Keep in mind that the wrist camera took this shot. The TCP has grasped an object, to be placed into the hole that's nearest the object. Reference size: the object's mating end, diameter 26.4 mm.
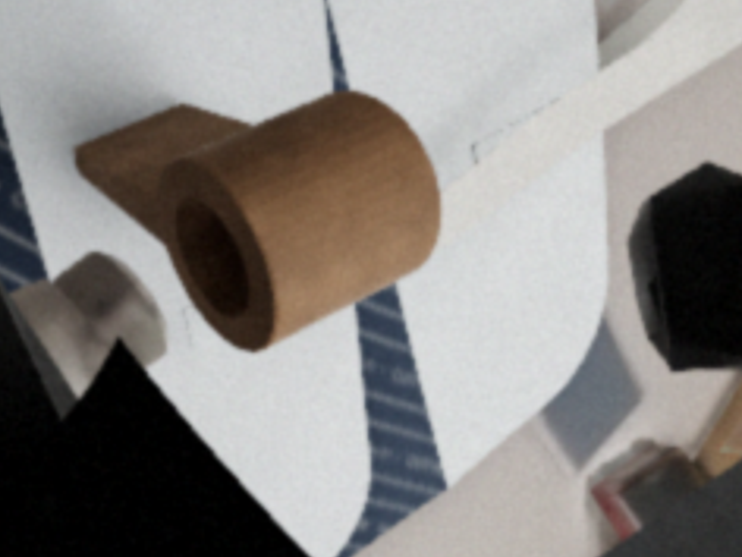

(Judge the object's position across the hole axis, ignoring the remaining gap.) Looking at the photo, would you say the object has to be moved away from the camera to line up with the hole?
Yes
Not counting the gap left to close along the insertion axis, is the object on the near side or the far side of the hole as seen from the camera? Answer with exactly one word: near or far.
near
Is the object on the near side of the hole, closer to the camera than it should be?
Yes
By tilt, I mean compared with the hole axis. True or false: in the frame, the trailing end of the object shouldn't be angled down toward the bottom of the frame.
True
